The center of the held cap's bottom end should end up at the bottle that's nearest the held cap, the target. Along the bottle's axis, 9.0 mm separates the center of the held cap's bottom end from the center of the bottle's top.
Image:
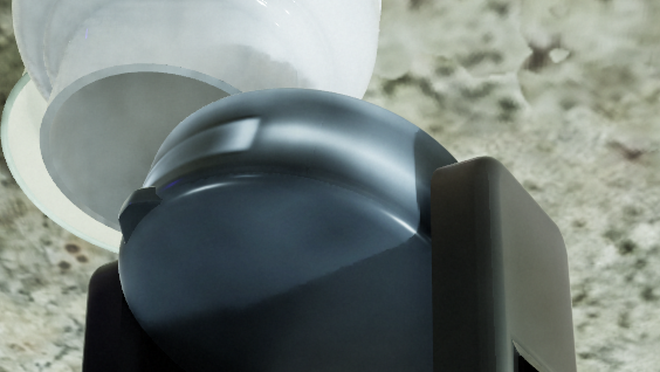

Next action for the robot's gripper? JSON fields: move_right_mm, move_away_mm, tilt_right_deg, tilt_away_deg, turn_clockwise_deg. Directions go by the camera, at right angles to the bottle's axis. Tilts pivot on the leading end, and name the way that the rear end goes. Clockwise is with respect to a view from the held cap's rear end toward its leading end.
{"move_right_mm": -19.0, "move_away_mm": 3.5, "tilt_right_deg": 7, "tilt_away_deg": 2, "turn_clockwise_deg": 0}
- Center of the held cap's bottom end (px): (315, 222)
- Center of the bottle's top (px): (165, 161)
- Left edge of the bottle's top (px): (37, 140)
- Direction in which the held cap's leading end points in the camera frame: [0.22, -0.70, 0.68]
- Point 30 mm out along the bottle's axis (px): (120, 361)
